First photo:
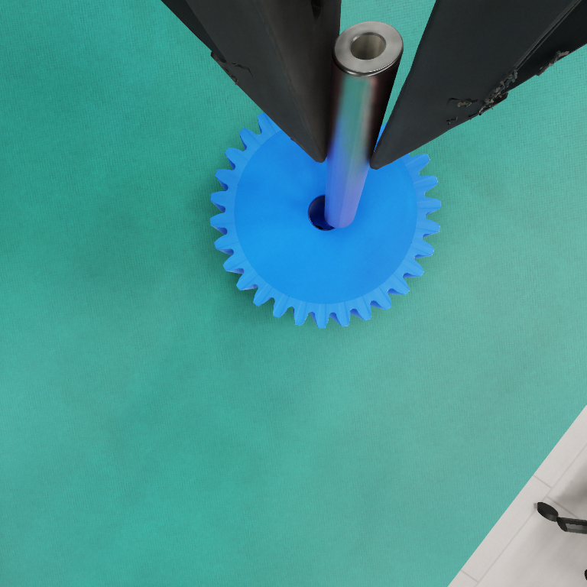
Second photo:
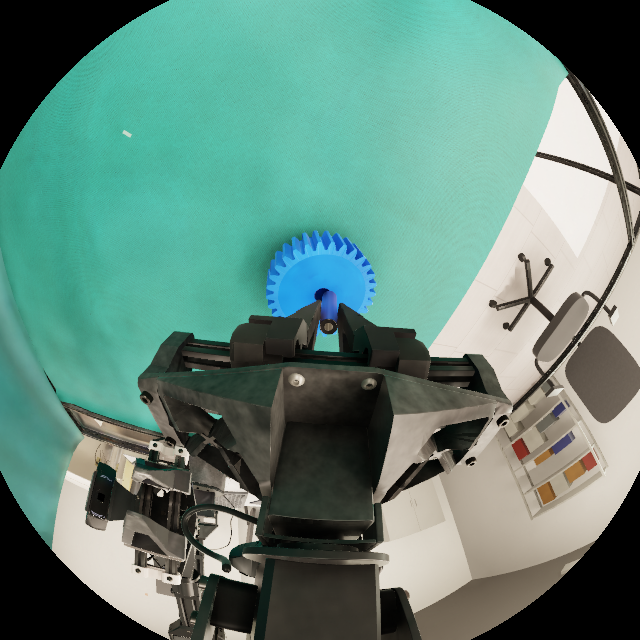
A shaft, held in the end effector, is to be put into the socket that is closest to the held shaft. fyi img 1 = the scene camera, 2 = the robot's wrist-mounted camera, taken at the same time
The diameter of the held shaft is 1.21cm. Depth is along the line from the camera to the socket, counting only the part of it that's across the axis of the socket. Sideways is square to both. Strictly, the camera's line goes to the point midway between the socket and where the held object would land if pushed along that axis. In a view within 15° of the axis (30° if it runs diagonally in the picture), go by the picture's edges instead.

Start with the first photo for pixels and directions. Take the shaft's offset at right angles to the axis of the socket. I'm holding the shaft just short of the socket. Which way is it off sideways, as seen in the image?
Right.
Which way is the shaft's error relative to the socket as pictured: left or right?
Right
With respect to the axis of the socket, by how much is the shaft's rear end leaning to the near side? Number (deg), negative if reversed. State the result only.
-9
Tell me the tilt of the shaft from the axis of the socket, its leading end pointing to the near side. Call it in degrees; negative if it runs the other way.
9
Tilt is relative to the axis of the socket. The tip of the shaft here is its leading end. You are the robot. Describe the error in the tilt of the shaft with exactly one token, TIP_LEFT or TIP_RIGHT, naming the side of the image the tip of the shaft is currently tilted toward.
TIP_RIGHT
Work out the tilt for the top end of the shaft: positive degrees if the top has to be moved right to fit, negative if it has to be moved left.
+12°
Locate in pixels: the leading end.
(339, 214)
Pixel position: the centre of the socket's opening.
(325, 212)
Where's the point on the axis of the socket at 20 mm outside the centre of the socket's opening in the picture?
(334, 193)
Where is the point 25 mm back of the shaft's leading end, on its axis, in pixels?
(347, 168)
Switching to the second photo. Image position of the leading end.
(329, 297)
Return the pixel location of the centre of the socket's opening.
(322, 295)
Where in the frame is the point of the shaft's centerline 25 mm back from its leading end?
(329, 309)
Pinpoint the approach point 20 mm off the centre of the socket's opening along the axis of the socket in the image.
(326, 308)
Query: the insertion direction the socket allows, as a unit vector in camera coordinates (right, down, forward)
[-0.13, -0.61, 0.78]
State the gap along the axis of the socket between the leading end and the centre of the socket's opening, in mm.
3.0
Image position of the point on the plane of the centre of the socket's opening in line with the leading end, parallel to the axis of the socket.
(328, 295)
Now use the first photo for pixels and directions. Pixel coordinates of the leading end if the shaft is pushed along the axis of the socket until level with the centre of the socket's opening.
(337, 217)
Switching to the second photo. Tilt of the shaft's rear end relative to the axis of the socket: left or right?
left
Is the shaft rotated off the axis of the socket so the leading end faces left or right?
right
